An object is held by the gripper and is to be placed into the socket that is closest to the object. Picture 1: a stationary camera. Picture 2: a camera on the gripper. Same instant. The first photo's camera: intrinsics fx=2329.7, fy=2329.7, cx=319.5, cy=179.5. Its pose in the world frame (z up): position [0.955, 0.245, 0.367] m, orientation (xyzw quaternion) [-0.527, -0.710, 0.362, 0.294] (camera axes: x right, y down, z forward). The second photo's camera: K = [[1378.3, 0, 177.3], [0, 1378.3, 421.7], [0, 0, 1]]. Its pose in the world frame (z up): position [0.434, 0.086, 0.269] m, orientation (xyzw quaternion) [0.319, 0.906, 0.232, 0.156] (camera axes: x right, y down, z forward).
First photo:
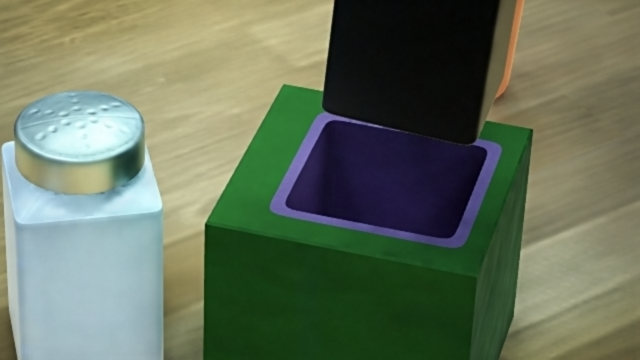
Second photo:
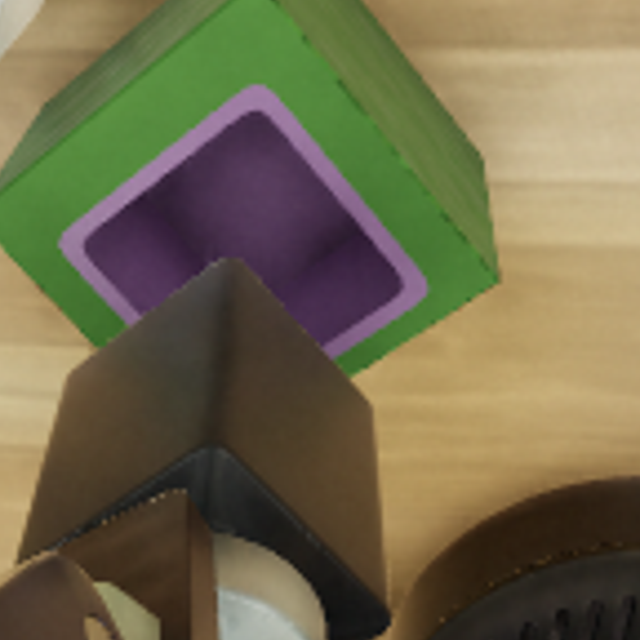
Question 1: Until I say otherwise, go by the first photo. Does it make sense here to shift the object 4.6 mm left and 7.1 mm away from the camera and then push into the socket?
Not yet. Tilt the object's back end 4 degrees left, pivoting on its leading end. Then make that move, and slide it straight in.

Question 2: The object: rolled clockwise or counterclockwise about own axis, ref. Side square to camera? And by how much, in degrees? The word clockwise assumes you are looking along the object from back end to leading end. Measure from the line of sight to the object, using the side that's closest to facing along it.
9 degrees clockwise
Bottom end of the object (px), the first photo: [413, 95]
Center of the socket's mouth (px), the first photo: [388, 177]
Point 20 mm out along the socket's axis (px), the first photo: [392, 105]
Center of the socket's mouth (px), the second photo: [241, 266]
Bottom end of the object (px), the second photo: [219, 391]
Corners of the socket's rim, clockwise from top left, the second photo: [74, 244], [257, 101], [411, 287], [227, 410]
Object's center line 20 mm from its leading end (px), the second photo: [212, 465]
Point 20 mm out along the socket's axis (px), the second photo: [229, 320]
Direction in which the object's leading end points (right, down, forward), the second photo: [0.07, -0.54, 0.84]
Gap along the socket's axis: 27.7 mm
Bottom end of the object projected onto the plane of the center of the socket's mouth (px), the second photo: [237, 310]
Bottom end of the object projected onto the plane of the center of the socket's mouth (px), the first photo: [406, 195]
